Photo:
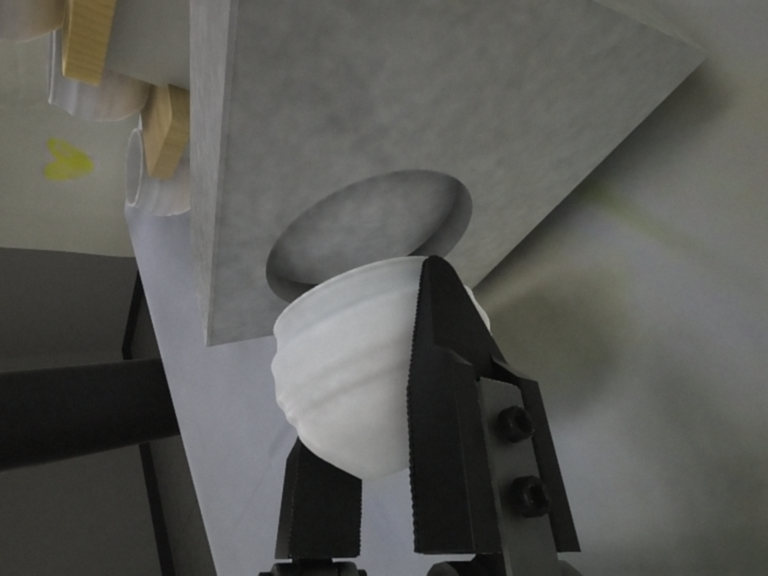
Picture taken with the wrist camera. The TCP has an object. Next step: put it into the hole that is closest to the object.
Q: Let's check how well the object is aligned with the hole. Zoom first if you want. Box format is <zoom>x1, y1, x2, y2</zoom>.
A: <zoom>190, 60, 570, 440</zoom>
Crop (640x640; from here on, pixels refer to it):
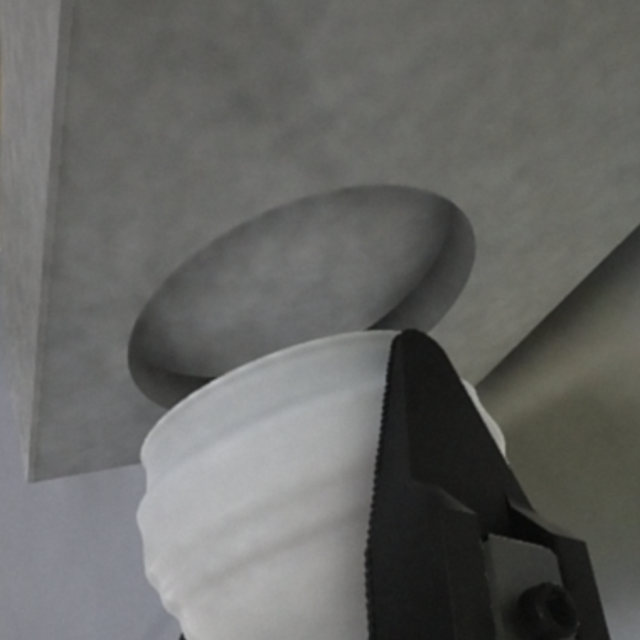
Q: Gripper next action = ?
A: Swing the object's back end 4° toward the viewer, pivoting on its leading end. Move the object 9.0 mm to the right and 6.6 mm toward the viewer. Then push it straight in.
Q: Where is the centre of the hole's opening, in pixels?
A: [310, 323]
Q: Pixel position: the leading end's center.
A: [292, 411]
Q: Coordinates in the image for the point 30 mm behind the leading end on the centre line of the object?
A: [355, 575]
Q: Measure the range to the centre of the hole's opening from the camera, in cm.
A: 11.5 cm
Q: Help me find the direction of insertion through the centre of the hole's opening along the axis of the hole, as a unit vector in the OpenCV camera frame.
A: [-0.37, -0.83, 0.42]
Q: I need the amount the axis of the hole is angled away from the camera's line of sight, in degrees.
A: 60°
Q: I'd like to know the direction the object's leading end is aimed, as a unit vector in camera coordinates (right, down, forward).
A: [-0.36, -0.86, 0.36]
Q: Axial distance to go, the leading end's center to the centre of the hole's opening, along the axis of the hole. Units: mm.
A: 11.1 mm
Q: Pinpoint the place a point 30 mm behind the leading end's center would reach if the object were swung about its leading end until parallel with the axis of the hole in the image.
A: [357, 572]
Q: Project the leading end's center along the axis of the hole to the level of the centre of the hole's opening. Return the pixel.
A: [271, 360]
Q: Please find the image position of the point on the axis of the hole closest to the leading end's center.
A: [334, 376]
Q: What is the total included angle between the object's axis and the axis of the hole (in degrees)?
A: 4°
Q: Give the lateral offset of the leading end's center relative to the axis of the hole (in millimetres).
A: 11.2 mm
